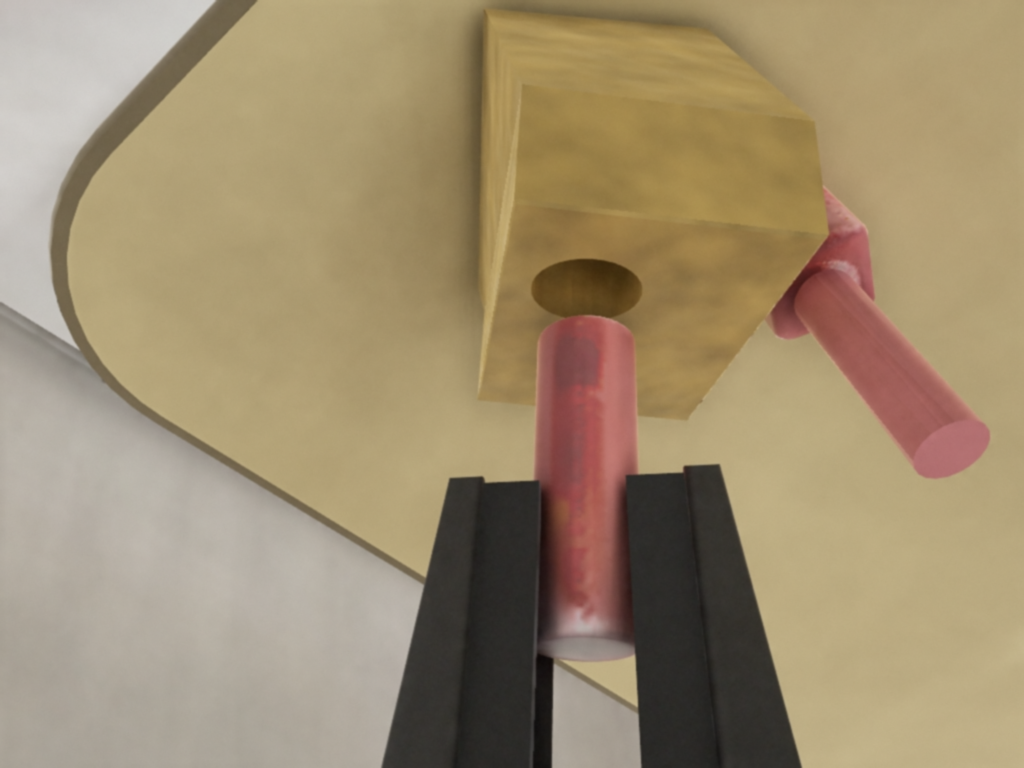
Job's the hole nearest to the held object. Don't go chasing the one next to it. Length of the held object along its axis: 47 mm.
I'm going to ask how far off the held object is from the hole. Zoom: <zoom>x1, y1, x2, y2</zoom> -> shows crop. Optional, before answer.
<zoom>270, 200, 810, 740</zoom>
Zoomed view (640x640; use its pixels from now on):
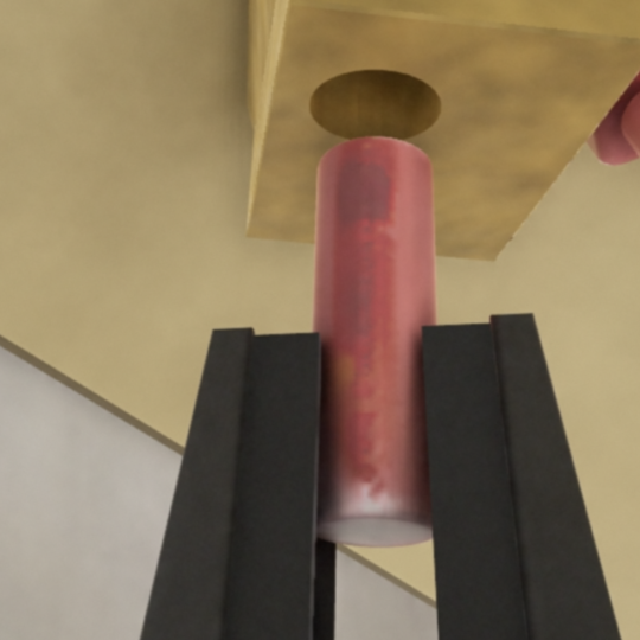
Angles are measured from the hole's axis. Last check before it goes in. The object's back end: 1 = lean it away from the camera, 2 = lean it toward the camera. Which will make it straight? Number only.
1
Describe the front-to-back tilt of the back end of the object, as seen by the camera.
Leaning toward the camera
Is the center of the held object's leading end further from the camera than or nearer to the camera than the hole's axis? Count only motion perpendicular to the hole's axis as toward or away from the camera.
further
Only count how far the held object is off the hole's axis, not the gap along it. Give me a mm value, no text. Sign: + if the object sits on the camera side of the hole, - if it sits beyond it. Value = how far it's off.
-1.7
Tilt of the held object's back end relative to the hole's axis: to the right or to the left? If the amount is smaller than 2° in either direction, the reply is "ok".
ok
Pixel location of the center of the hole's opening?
(375, 108)
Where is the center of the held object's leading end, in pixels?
(374, 162)
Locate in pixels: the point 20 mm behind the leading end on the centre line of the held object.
(375, 302)
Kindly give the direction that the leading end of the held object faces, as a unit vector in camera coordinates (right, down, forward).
[0.04, -0.86, 0.51]
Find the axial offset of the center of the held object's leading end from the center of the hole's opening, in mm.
7.2
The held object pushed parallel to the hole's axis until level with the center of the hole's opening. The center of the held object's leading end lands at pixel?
(375, 115)
